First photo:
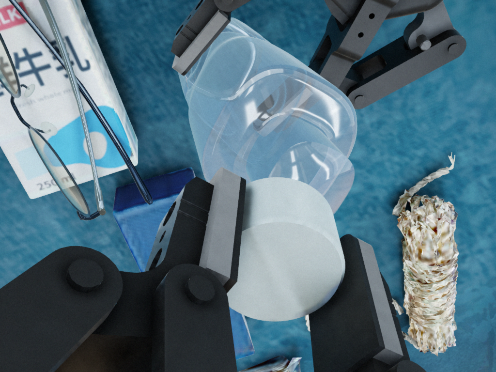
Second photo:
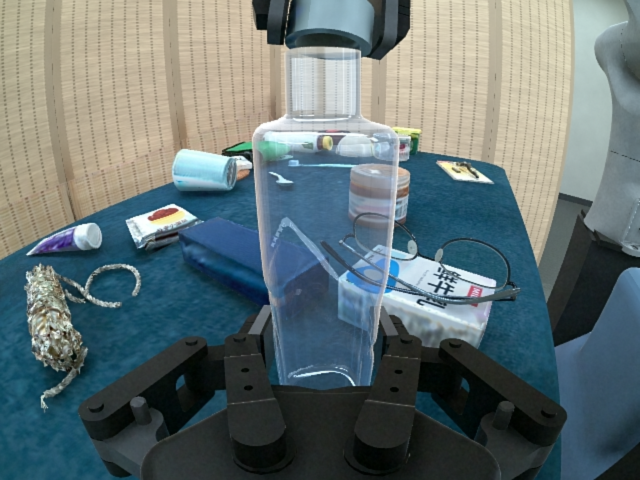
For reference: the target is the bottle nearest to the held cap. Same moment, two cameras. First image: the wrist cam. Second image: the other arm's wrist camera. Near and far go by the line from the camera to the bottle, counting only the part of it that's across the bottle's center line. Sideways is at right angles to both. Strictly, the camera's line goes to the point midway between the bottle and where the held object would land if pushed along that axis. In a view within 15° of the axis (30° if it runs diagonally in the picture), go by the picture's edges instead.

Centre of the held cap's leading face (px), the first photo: (274,230)
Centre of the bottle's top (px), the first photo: (308,187)
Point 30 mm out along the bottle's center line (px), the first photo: (351,246)
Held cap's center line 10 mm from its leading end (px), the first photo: (275,253)
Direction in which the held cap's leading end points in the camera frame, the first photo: [0.01, -0.53, 0.85]
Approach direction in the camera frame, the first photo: [-0.21, -0.44, 0.87]
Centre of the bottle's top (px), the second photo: (321,52)
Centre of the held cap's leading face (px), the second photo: (327,46)
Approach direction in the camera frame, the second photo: [0.01, 0.89, 0.45]
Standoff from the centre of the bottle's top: 4.8 mm
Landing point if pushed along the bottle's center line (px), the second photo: (327,57)
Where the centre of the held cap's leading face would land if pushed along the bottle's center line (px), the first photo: (270,221)
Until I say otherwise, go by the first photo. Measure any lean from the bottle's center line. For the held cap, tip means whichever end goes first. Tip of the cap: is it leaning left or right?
Right.
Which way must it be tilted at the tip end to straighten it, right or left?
left
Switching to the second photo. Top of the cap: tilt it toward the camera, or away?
Toward
